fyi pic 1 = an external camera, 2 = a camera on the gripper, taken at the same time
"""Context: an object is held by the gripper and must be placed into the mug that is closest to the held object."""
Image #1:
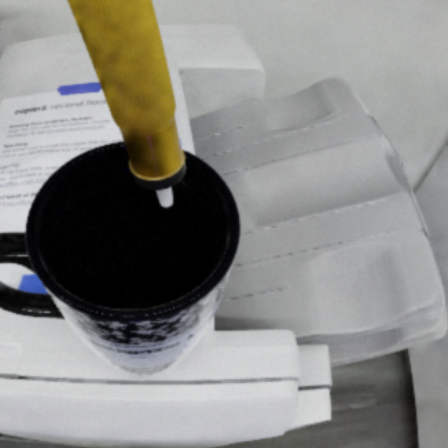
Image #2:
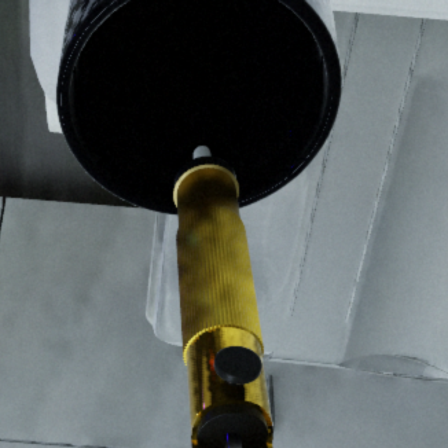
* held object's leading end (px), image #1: (166, 202)
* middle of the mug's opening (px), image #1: (130, 214)
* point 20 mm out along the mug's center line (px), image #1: (126, 181)
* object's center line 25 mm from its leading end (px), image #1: (156, 156)
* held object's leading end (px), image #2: (201, 152)
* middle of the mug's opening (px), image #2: (195, 109)
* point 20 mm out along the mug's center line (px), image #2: (195, 151)
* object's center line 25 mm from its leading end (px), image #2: (206, 196)
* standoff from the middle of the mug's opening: 1.6 mm
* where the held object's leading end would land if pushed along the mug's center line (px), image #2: (201, 149)
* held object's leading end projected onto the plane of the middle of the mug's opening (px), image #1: (166, 204)
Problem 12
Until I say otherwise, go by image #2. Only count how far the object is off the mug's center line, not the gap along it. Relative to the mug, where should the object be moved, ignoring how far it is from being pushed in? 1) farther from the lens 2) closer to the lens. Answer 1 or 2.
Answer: 2
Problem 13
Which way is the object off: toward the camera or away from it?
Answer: Away from the camera, 14.9 mm.
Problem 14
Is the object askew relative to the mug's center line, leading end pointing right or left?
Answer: left
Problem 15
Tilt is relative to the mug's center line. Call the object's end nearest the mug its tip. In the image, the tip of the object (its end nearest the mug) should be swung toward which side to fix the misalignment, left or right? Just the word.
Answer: right
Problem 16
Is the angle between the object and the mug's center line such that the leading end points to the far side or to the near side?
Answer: far side
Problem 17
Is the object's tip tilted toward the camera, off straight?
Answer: No.
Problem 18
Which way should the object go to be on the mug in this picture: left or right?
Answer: left
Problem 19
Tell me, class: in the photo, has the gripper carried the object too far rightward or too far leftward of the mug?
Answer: It has carried it too far rightward.
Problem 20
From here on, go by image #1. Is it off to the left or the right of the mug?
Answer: right
